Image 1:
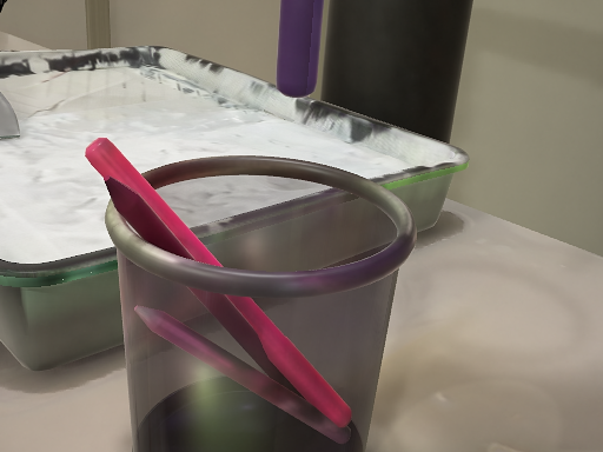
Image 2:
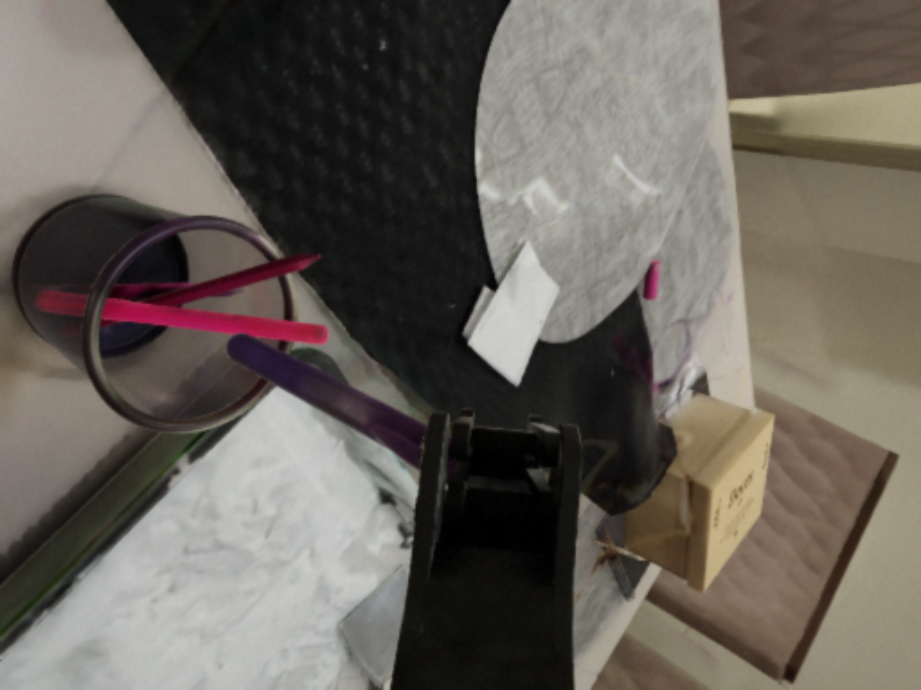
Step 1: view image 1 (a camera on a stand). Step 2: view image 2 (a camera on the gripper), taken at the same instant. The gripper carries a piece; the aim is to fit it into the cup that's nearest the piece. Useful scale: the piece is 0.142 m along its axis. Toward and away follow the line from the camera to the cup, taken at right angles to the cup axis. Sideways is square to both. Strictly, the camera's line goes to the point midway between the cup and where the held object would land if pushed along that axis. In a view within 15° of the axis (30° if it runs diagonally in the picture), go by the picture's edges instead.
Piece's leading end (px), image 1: (294, 95)
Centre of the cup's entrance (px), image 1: (264, 204)
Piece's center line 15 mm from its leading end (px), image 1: (299, 39)
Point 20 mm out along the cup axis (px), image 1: (267, 141)
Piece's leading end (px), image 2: (236, 345)
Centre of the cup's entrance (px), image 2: (205, 329)
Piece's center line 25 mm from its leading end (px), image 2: (274, 365)
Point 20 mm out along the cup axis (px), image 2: (230, 343)
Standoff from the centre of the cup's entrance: 35.0 mm
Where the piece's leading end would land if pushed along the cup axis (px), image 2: (190, 320)
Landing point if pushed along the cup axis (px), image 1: (286, 211)

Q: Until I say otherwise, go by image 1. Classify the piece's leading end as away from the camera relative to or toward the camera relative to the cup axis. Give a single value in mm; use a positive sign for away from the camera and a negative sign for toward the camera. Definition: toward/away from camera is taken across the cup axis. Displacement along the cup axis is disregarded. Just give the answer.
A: -3.9

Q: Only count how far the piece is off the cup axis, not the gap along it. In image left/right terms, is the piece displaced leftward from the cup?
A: No

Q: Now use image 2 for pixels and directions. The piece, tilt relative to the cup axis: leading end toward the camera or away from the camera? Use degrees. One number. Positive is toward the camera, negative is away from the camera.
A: -1
